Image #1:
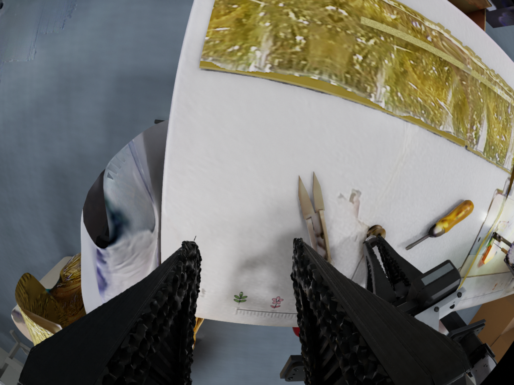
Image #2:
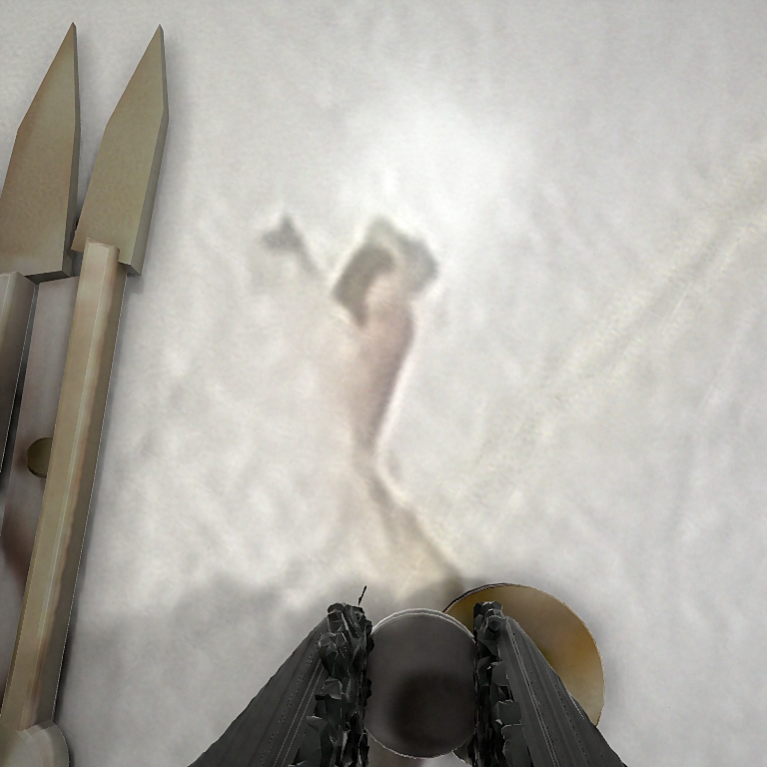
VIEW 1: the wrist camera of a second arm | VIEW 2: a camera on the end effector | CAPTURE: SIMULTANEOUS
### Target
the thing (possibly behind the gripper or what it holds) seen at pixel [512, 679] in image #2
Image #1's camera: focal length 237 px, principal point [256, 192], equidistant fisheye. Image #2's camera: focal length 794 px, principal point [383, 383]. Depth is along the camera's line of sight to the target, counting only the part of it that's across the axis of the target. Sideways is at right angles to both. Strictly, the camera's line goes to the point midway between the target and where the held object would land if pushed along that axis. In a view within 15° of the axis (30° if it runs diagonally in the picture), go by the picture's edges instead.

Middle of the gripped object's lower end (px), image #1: [370, 241]
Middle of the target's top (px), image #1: [377, 236]
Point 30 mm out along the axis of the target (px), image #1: [389, 249]
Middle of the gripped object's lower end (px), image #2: [420, 677]
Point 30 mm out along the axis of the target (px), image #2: [543, 723]
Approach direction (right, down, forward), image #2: [0.06, 0.23, 0.97]
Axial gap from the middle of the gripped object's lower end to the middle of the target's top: 3 mm
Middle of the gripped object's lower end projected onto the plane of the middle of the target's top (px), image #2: [420, 674]
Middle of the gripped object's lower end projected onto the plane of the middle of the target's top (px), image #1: [369, 239]

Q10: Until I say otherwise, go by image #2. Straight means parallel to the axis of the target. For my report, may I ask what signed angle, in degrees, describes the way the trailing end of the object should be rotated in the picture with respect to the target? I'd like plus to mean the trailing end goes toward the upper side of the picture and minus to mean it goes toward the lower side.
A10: +7°

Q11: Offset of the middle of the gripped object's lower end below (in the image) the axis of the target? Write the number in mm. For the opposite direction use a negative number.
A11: -1

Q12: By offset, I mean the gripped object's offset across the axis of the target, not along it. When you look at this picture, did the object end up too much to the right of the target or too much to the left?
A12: left
